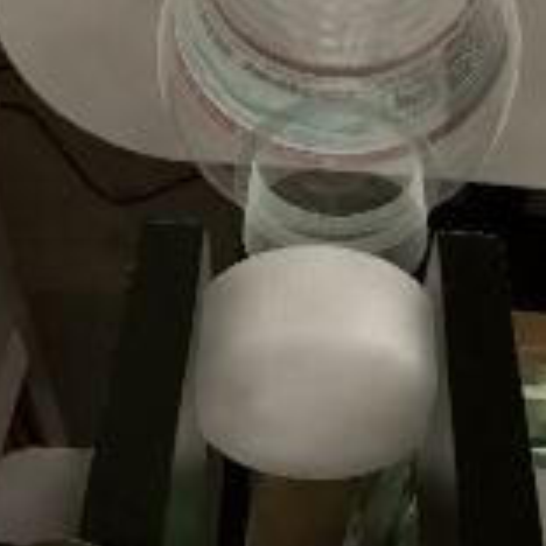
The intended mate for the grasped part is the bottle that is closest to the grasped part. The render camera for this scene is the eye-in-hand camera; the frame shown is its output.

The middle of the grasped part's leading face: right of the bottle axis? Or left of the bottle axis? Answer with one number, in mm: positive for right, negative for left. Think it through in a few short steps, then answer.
Leading end at x=316, y=335, bottle at x=336, y=186
Gap along the axis ≈ 29.0 mm
Pushed straight on, it lands at x=323, y=174
Its miss has a component of 13.2 px left
Scale that way ≈ 7.26 px/mm
Offset = 13.2 / 7.26 = 1.8 mm
Answer: -1.8
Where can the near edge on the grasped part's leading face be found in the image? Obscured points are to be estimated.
x=318, y=245
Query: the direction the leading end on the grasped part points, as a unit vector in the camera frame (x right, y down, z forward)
[0.00, -0.75, 0.67]
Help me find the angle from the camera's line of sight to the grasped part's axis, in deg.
49°
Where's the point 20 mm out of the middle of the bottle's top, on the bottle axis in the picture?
x=333, y=290
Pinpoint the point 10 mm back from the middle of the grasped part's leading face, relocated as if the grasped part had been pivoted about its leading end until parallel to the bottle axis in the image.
x=312, y=408
